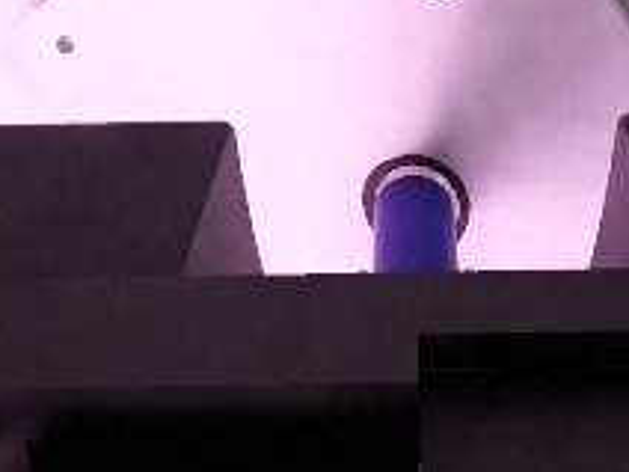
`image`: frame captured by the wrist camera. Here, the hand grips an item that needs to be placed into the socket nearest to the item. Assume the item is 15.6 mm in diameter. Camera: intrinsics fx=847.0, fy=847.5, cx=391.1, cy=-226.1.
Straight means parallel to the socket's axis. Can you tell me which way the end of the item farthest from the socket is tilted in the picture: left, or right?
Right
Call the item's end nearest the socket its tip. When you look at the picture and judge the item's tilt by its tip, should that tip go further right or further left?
The tip should go further right.
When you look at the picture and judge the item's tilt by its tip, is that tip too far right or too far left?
The tip is too far left.
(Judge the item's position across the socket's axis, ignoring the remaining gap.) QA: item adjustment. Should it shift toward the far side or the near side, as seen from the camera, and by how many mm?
Far side, 2 mm
